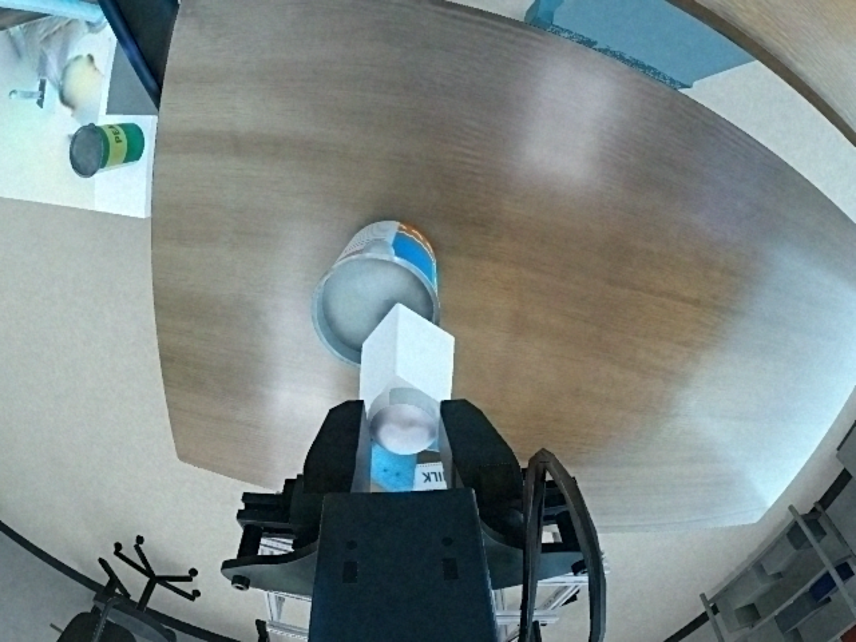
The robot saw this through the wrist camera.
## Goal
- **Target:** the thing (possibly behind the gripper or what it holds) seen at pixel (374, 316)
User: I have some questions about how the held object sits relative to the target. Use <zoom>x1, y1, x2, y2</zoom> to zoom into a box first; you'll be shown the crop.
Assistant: <zoom>230, 170, 580, 520</zoom>
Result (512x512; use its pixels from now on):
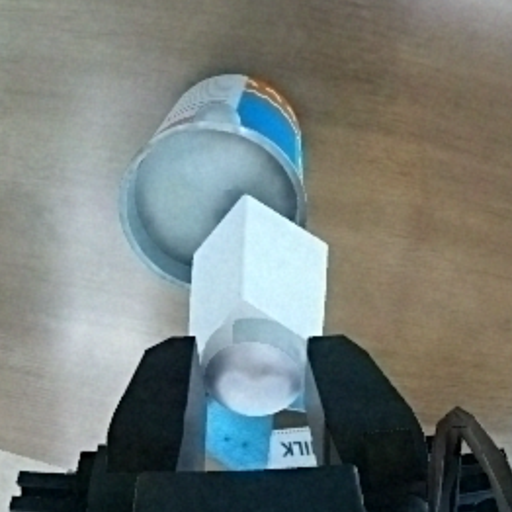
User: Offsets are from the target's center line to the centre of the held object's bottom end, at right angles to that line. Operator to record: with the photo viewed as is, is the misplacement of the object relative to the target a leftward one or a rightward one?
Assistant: Rightward
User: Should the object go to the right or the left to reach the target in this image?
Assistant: The left
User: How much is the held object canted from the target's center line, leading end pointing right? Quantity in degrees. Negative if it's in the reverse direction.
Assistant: 0
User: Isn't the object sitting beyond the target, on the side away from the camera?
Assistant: Yes
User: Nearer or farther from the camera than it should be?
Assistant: farther
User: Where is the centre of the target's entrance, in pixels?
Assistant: (211, 213)
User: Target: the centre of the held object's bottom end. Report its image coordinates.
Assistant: (261, 251)
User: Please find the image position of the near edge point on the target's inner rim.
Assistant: (225, 130)
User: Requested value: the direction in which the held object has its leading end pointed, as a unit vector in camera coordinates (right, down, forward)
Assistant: [0.00, -0.42, 0.91]
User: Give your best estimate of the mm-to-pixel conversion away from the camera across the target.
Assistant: 2.6
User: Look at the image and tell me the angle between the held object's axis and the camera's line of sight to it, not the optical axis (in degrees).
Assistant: 28°
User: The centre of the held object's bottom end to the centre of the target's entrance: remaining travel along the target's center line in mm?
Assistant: 1.5 mm
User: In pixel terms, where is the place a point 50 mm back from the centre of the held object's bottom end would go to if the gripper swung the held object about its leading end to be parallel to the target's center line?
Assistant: (253, 336)
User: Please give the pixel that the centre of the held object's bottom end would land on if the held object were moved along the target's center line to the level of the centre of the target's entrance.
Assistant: (261, 249)
